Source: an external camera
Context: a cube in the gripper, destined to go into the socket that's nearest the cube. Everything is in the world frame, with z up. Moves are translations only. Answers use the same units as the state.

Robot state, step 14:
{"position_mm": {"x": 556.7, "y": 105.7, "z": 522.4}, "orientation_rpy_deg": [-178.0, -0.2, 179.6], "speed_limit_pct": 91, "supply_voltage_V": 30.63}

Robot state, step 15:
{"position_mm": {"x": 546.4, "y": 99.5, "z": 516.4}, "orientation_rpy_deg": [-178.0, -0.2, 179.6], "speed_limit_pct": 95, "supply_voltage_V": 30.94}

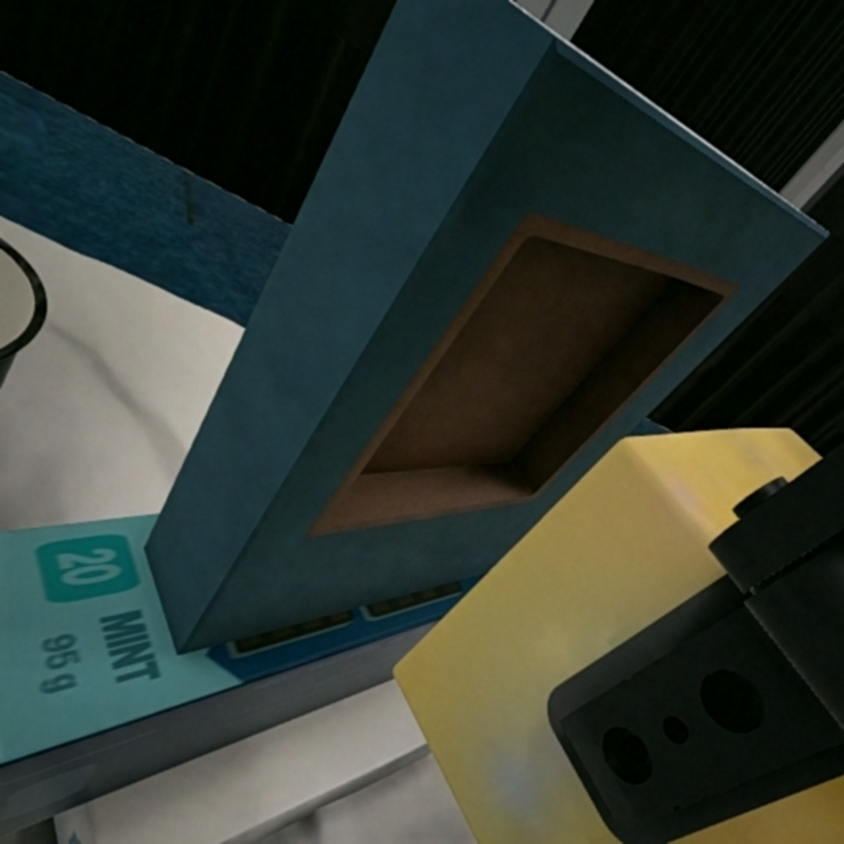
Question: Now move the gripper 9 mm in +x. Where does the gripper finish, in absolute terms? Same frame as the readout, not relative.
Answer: {"x": 555.4, "y": 99.5, "z": 516.4}
